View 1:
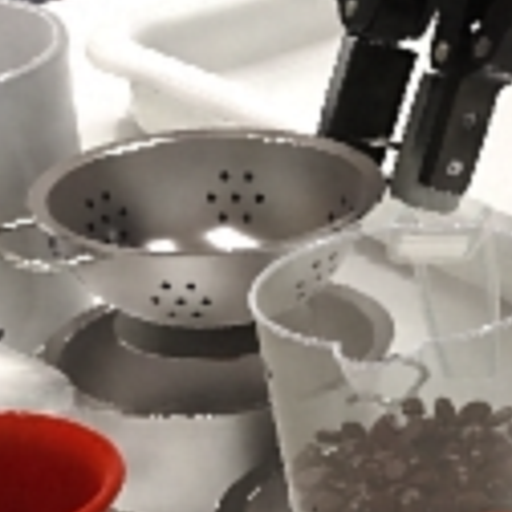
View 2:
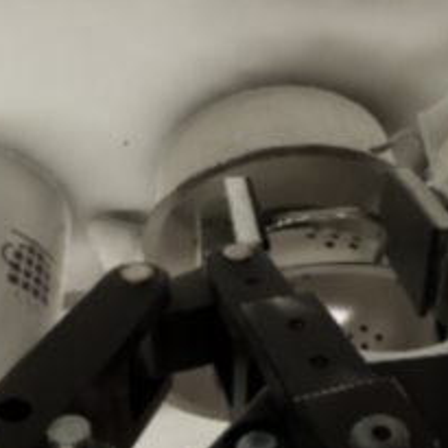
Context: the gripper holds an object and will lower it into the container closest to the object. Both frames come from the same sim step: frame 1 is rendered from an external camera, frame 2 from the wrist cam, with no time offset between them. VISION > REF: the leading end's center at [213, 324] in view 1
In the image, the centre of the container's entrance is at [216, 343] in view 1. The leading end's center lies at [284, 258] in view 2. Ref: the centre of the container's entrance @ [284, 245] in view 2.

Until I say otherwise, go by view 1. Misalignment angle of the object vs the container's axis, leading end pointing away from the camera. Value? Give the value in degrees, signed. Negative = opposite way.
-1

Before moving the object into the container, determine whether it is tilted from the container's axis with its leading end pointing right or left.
left

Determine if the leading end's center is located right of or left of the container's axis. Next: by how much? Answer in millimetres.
left, 0.3 mm
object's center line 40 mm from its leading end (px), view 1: [205, 191]
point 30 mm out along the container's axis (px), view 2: [294, 319]
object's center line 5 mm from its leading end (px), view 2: [286, 269]
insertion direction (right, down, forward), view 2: [0.02, -0.66, 0.75]
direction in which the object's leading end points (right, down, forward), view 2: [0.02, -0.63, 0.78]
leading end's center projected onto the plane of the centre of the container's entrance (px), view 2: [282, 245]
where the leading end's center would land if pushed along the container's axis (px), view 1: [215, 342]
